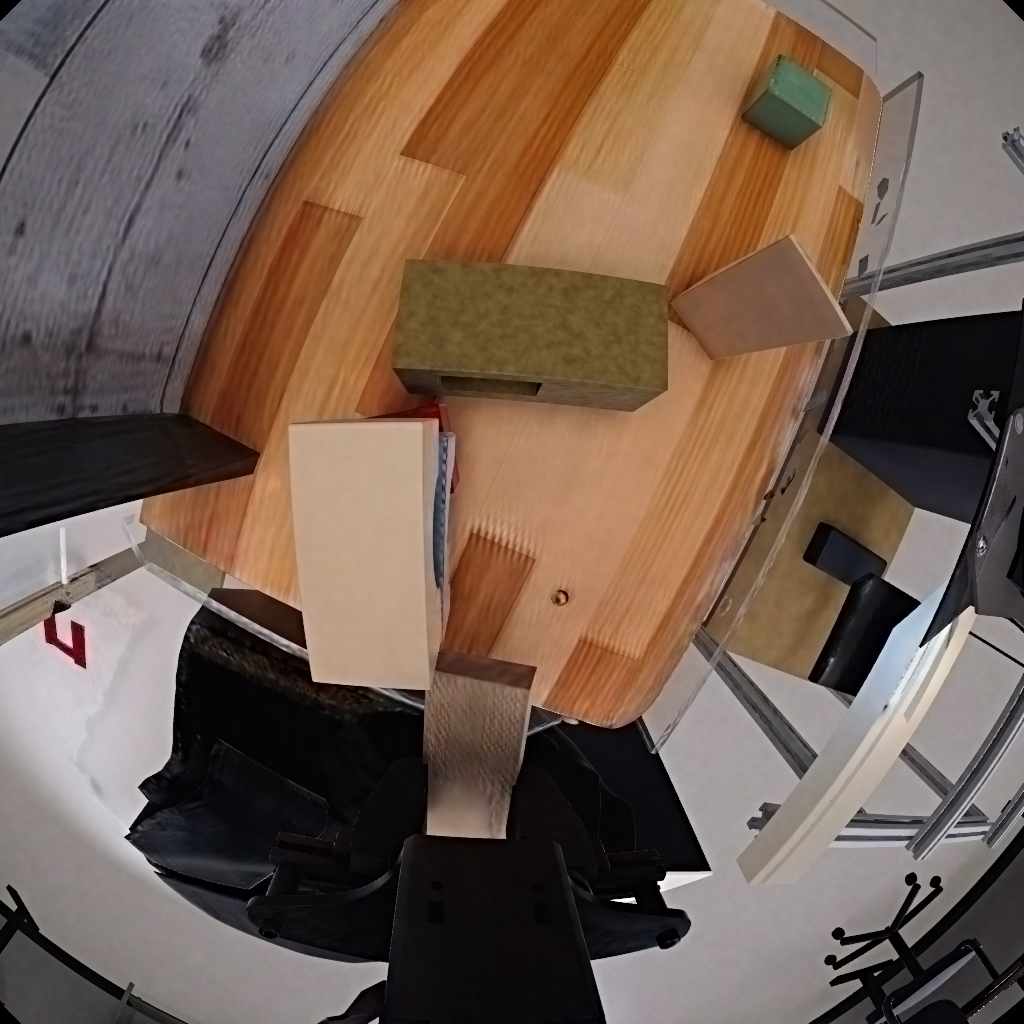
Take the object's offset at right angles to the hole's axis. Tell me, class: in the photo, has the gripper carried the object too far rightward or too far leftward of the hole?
It has carried it too far rightward.
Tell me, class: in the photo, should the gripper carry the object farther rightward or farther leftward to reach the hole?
It should carry it farther leftward.
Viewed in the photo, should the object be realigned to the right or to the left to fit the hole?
Left
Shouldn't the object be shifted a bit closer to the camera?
No
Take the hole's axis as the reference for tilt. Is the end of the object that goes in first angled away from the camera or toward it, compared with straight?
toward
